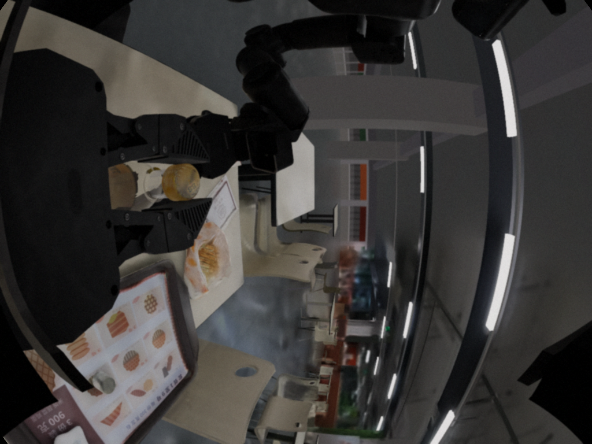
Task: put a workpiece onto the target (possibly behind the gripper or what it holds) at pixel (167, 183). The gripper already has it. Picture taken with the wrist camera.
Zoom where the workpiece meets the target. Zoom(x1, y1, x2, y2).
zoom(110, 130, 210, 230)
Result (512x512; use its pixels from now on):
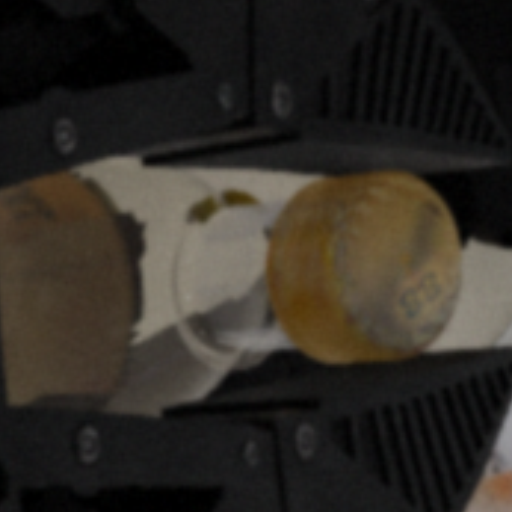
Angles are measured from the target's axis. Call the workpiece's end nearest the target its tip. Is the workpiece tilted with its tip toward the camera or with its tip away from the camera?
It's tilted 9° with its tip away from the camera.
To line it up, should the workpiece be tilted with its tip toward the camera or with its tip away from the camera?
Tilt it 9° with its tip toward the camera.
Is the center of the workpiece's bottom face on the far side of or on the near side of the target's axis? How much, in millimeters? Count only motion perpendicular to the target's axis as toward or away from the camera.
0.4 mm to the near side
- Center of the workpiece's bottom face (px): (335,270)
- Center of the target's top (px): (294,274)
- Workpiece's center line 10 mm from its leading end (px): (374,266)
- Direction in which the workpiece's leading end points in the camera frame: [-0.93, -0.04, 0.36]
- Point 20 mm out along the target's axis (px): (383,265)
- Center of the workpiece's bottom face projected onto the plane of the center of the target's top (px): (292,274)
